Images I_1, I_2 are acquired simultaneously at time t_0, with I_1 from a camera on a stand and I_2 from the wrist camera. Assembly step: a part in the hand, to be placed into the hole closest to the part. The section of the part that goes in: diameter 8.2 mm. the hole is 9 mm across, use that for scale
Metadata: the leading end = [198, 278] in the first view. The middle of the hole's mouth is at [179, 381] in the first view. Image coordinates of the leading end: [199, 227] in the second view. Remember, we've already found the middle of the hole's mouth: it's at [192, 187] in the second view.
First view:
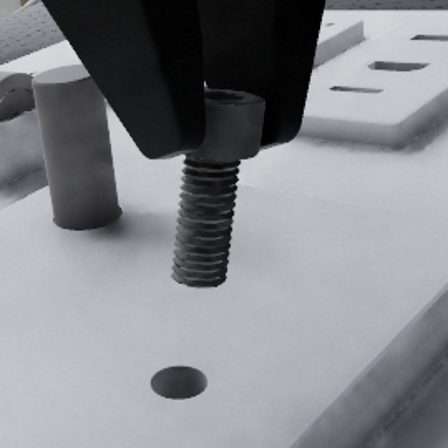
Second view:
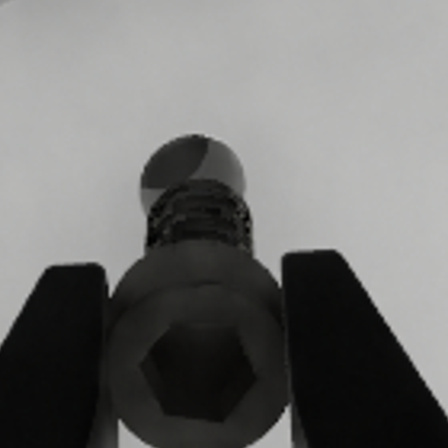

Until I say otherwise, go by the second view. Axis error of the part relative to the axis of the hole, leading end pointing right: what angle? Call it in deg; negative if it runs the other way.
+13

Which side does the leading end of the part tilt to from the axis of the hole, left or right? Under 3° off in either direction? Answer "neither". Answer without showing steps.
right

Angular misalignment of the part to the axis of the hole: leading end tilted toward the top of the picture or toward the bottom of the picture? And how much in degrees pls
1° up

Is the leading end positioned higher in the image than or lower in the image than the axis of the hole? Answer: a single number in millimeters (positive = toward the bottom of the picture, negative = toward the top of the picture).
-2.9

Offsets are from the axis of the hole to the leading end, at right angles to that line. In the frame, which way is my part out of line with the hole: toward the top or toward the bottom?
top

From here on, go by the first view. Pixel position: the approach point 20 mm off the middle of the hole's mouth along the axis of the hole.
[167, 274]

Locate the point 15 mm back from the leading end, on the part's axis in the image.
[208, 184]

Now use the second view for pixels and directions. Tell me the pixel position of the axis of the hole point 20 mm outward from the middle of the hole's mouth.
[248, 264]

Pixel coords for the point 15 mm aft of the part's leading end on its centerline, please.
[198, 298]

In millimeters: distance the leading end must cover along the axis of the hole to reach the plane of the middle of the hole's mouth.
19.3 mm

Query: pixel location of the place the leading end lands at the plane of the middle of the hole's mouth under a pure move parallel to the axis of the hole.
[150, 156]

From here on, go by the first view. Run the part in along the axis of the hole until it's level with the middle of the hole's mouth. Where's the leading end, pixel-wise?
[208, 383]
